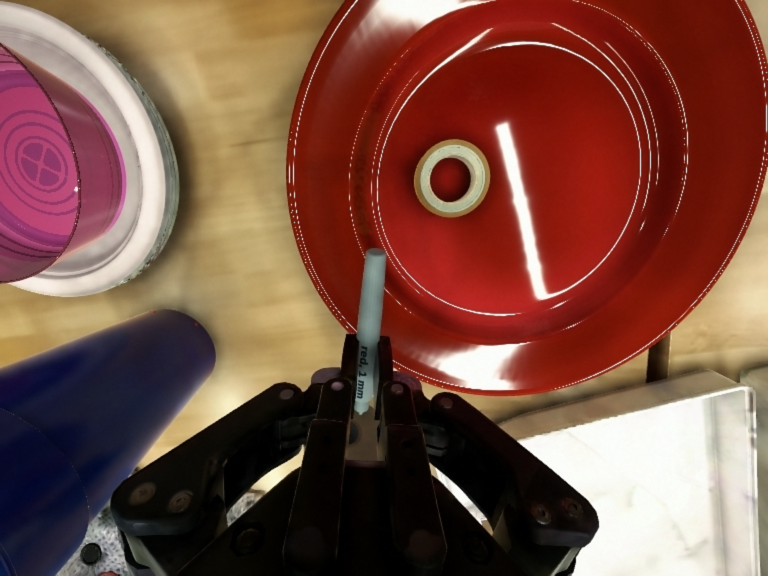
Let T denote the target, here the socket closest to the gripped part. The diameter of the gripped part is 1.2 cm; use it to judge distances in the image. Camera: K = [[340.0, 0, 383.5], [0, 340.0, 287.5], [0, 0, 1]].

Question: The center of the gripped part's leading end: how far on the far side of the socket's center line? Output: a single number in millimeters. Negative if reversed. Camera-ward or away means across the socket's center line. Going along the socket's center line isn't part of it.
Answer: 3.5
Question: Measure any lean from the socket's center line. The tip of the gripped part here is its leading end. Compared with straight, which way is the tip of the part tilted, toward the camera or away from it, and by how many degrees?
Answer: Toward the camera, 2°
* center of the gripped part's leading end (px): [360, 414]
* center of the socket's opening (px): [345, 432]
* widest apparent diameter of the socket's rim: 27 px
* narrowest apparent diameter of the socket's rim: 24 px
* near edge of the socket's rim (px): [344, 445]
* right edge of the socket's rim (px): [359, 433]
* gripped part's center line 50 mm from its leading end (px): [366, 348]
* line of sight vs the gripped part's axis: 39°
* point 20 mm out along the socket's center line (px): [346, 411]
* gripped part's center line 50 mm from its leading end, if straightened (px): [364, 350]
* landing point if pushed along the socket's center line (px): [359, 427]
